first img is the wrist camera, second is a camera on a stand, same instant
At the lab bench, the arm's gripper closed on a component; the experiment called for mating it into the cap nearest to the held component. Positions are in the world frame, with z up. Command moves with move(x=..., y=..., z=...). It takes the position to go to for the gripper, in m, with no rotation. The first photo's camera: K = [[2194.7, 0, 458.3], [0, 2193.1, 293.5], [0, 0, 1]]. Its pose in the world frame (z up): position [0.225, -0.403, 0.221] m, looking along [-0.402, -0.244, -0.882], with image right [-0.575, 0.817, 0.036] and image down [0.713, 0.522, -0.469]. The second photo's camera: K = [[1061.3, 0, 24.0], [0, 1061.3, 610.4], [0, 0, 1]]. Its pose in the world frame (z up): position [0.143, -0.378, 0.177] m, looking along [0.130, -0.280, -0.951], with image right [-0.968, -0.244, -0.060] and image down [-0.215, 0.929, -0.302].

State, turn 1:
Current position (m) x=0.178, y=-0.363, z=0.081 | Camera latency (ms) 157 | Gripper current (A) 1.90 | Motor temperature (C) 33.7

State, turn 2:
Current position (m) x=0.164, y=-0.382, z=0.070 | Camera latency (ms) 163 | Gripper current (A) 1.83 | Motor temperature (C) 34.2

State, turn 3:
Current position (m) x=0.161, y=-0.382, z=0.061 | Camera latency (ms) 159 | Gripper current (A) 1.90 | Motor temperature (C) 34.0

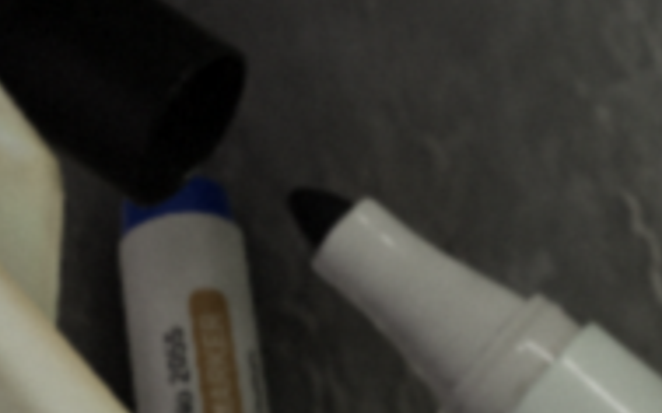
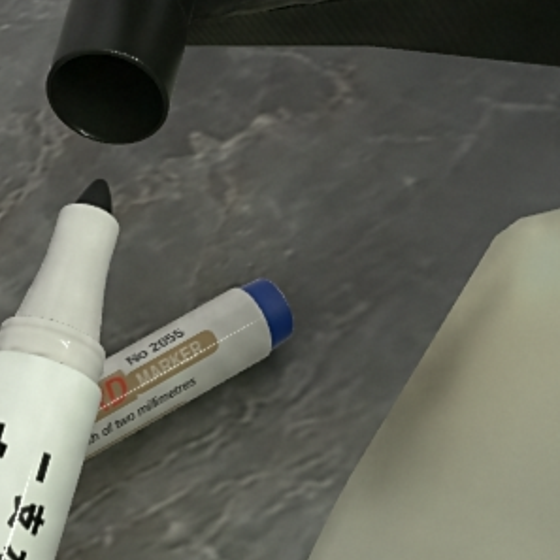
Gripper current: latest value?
1.90 A
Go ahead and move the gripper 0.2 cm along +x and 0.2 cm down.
move(x=0.163, y=-0.382, z=0.059)
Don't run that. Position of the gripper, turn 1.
x=0.178, y=-0.363, z=0.081
